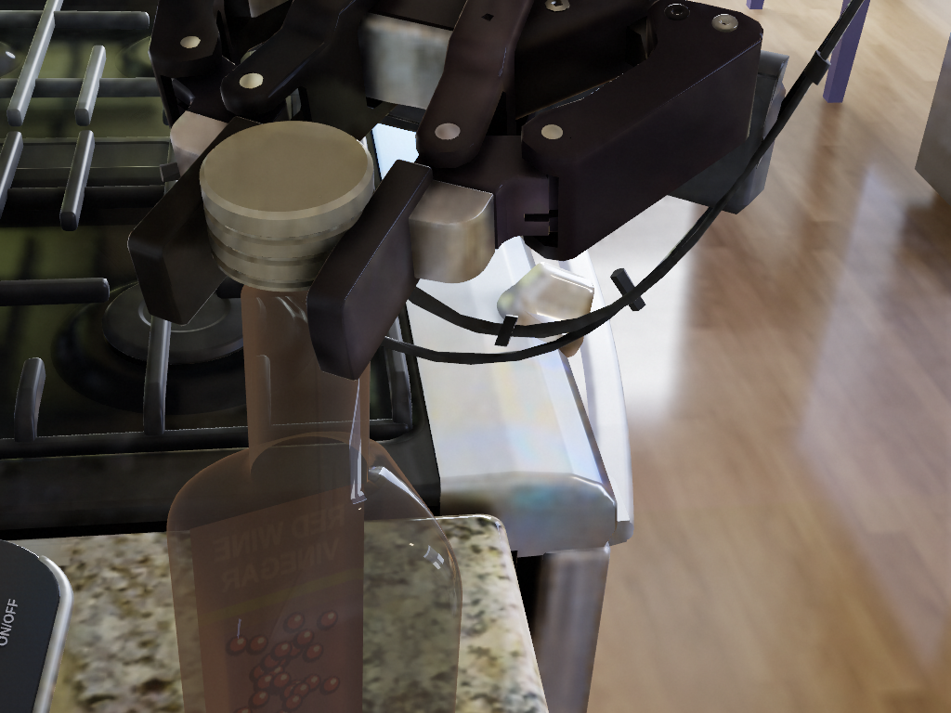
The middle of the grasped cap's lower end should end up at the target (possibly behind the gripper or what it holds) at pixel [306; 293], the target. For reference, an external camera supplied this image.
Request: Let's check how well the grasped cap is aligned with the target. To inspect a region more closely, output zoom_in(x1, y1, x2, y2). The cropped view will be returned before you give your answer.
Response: zoom_in(140, 130, 450, 440)
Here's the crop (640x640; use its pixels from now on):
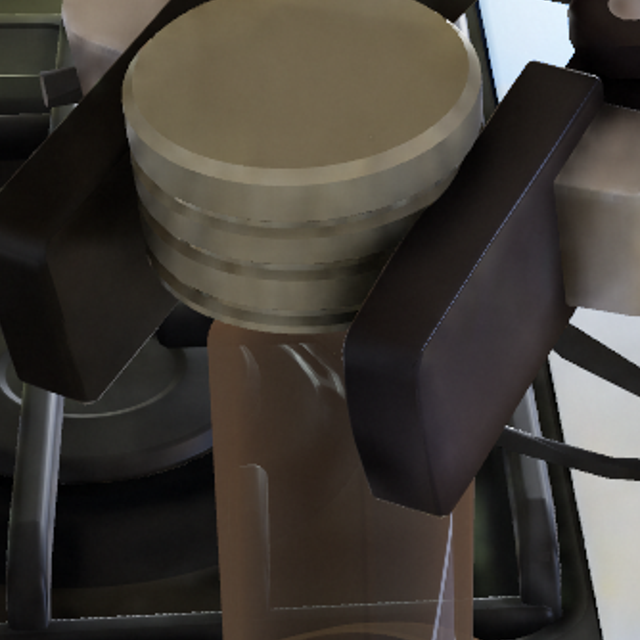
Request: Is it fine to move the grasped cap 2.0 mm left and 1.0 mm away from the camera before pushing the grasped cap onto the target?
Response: Not yet. That move goes the wrong way. Tilt the grasped cap's tail end 4 deg right and 8 deg away from the camera, pivoting on its bottom. Shift the grasped cap 2.0 mm right and 1.0 mm away from the camera. Then push it straight on.
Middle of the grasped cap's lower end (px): (317, 227)
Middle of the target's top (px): (342, 337)
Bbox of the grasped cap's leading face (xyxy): [145, 129, 488, 335]
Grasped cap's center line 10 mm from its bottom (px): (308, 136)
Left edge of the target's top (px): (205, 340)
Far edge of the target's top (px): (340, 271)
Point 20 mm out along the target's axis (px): (338, 145)
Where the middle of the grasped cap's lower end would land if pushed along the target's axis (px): (320, 343)
